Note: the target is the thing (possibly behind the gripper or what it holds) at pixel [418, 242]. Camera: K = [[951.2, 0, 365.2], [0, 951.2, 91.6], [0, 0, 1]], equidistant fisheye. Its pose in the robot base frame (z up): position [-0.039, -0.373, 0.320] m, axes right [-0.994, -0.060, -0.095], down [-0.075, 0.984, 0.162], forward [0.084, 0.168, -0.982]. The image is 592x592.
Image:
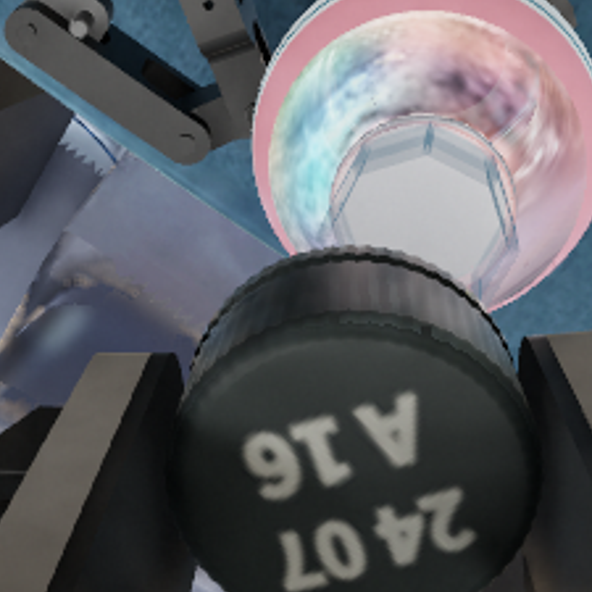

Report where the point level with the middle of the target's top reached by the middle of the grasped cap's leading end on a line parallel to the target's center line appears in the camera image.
(381, 275)

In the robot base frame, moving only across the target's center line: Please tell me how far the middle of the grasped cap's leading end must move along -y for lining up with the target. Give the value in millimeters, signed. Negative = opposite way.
4.9

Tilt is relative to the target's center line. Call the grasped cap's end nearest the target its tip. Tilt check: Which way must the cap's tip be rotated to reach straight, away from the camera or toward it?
The tip must be rotated 4° toward the camera.

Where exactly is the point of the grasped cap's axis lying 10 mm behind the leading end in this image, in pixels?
(353, 446)

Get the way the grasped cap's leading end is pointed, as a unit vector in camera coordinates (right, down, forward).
[-0.02, -0.10, 0.99]

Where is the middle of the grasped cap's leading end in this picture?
(352, 399)

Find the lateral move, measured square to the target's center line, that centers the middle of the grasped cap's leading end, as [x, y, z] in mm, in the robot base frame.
[-4.4, -4.9, 0.0]

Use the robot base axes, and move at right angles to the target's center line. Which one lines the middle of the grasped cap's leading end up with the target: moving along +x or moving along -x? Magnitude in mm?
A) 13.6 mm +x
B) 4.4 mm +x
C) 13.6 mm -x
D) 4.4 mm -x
D

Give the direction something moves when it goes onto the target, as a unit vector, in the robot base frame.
[0.00, 0.00, -1.00]

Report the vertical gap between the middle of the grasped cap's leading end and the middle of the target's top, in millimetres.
34.2

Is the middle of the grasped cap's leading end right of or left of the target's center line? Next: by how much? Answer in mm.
3.9 mm left

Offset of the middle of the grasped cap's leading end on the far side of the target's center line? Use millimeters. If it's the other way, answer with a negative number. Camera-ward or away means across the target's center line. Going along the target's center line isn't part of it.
5.4

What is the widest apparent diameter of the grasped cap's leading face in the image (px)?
324

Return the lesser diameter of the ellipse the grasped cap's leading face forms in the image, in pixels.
290

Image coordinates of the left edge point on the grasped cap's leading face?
(191, 372)

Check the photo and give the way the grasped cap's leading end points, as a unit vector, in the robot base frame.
[0.11, 0.07, -0.99]

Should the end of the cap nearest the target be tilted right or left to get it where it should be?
right
